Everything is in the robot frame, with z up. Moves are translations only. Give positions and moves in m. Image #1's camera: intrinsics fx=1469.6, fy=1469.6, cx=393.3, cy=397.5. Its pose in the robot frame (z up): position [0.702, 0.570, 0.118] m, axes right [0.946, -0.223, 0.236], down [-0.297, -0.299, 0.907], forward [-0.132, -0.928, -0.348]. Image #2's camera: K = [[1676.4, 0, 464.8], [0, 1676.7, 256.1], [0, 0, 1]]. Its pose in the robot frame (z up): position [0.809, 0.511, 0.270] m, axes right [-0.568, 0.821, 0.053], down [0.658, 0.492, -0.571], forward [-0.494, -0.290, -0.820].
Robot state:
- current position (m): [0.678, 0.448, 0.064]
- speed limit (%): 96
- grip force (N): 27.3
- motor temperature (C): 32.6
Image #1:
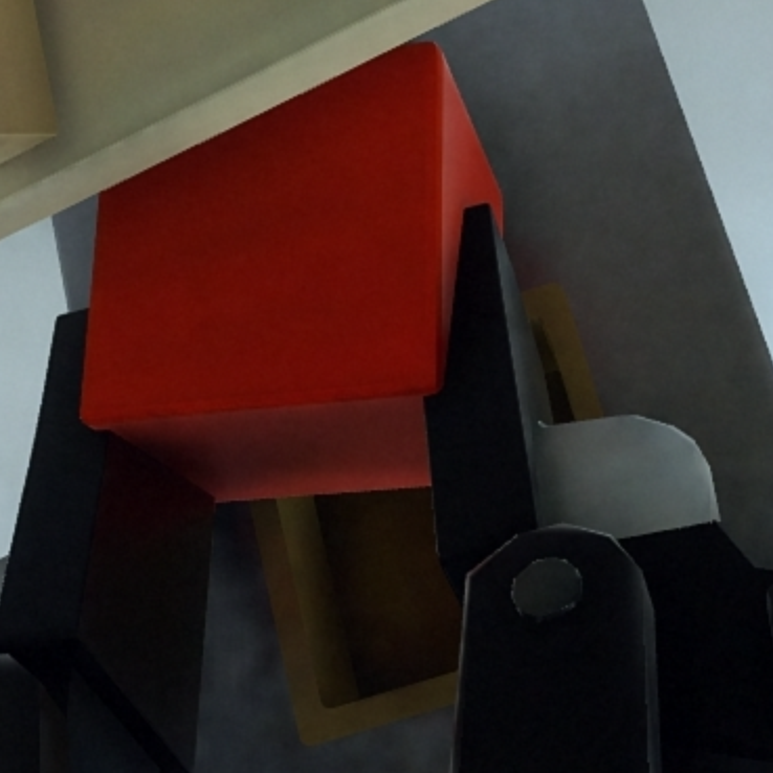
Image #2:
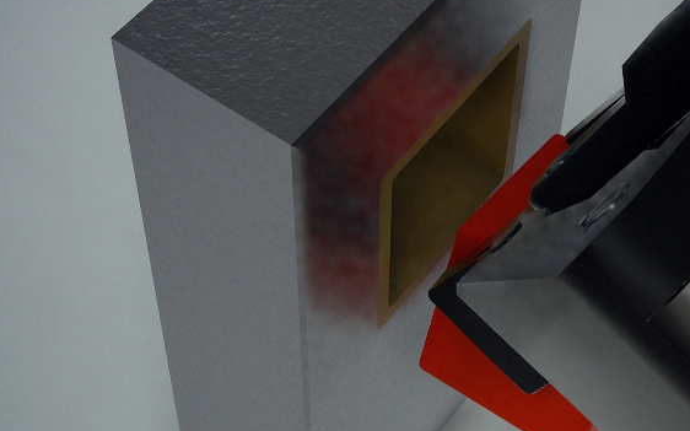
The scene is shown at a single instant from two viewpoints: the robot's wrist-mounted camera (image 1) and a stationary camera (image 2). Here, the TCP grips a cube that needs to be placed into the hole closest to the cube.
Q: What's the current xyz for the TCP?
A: [0.678, 0.448, 0.064]
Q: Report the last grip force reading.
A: 27.3 N
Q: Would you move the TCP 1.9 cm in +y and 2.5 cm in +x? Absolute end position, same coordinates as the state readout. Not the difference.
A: [0.703, 0.467, 0.064]
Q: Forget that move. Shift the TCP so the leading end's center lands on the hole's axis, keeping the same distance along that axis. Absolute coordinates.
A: [0.681, 0.448, 0.080]
